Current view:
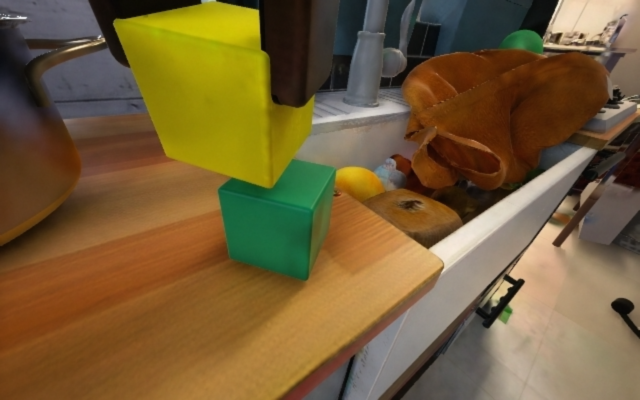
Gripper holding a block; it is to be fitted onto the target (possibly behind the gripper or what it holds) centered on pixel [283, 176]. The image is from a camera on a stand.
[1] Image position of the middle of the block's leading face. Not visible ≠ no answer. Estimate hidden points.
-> (246, 144)
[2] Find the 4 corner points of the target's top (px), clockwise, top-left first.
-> (215, 188), (263, 152), (337, 166), (312, 210)
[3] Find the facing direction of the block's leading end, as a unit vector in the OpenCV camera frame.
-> [-0.11, 0.69, 0.71]
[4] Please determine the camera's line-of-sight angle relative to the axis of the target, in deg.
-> 62
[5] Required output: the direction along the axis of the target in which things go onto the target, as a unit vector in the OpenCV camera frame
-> [-0.08, 0.83, 0.55]
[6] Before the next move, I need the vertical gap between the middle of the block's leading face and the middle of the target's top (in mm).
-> 11.1
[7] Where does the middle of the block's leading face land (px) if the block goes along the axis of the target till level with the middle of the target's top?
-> (249, 178)
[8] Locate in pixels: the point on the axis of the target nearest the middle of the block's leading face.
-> (282, 142)
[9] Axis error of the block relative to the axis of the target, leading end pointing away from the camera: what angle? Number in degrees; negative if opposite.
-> +12
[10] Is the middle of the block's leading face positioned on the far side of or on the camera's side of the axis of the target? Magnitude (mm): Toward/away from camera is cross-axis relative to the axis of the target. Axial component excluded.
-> 1.0 mm to the camera's side
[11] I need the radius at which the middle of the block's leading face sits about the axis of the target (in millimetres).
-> 10.3
